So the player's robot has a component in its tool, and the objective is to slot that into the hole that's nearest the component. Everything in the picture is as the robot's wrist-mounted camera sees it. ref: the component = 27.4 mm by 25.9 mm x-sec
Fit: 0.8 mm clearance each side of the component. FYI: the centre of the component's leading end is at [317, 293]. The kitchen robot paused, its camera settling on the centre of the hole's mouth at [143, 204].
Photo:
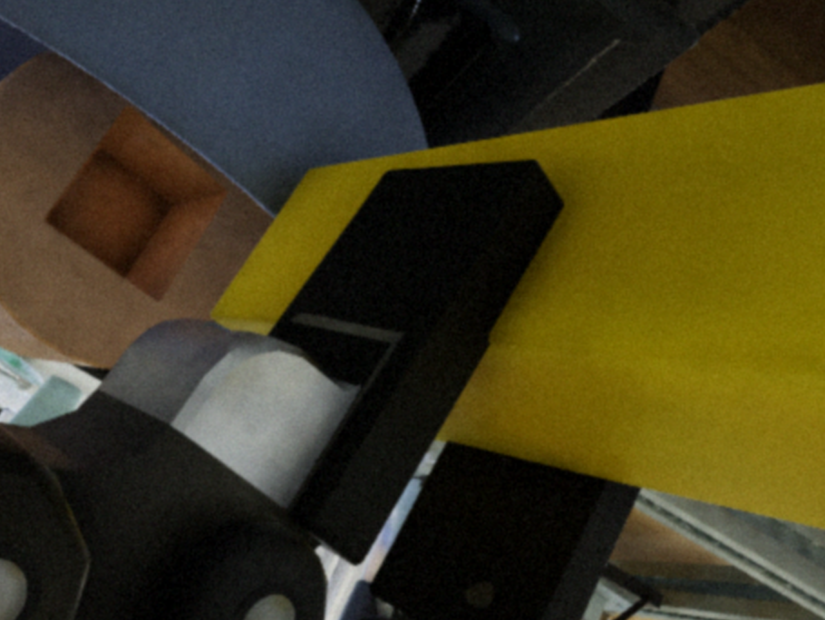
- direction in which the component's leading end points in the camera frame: [-0.65, -0.02, 0.76]
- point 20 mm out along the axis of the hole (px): [191, 192]
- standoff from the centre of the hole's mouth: 53.1 mm
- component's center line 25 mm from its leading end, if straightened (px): [436, 289]
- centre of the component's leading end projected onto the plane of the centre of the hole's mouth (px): [160, 298]

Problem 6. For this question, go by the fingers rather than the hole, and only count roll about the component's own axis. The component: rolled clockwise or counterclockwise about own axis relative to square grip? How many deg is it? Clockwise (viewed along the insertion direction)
1° counterclockwise

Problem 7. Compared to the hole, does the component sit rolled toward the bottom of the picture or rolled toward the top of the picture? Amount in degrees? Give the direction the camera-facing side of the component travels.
3° up

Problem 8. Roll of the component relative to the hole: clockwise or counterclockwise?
clockwise

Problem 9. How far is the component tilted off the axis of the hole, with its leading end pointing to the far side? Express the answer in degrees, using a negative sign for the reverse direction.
0

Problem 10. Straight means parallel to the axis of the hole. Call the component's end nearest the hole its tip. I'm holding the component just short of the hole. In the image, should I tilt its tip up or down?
Down

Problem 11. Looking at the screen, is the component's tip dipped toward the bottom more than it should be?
No

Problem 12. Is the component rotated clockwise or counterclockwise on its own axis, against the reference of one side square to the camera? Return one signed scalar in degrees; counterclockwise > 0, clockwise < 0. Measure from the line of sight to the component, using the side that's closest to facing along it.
-36

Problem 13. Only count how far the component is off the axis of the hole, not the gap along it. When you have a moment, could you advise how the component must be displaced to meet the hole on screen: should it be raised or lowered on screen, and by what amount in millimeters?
Raised, 19.1 mm

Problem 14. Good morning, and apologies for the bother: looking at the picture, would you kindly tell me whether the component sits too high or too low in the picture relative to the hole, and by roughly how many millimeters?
Too low, by 19.1 mm
